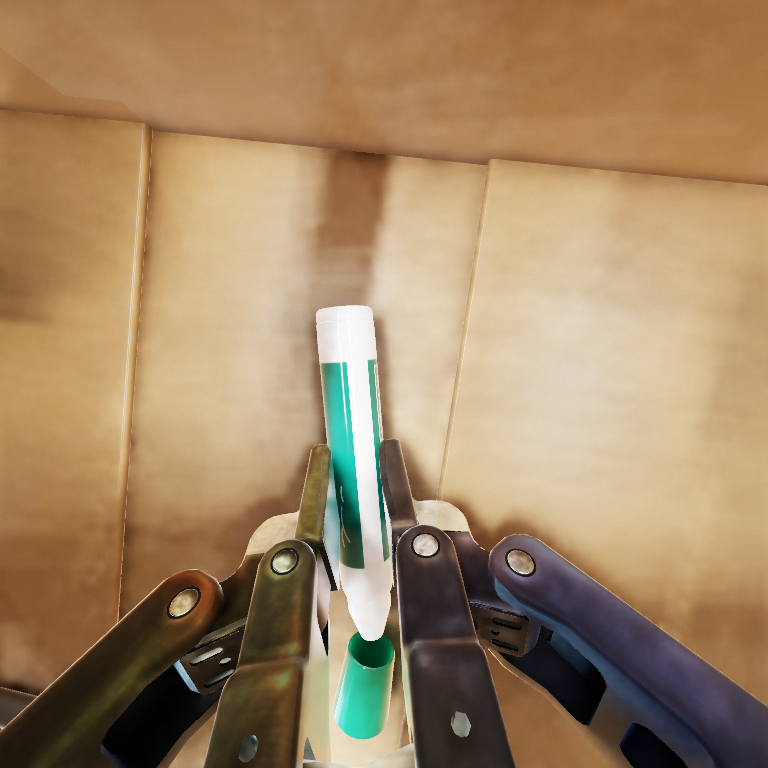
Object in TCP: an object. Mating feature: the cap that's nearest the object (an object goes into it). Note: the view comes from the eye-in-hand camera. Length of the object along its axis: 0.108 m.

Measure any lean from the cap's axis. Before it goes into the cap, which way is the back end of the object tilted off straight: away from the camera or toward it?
The back end is tilted 2° toward the camera.

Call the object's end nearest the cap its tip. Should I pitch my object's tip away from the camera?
No.

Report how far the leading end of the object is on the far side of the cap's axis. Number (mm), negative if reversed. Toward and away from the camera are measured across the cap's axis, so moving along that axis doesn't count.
1.5

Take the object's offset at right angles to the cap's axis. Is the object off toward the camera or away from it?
away

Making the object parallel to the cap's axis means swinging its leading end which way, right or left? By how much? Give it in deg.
left, 14°
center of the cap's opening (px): (371, 648)
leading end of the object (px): (372, 631)
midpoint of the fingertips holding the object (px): (358, 464)
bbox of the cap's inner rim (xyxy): [349, 630, 392, 667]
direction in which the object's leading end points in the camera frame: [0.08, 0.99, 0.10]
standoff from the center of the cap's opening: 4.8 mm
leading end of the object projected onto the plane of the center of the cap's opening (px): (369, 644)
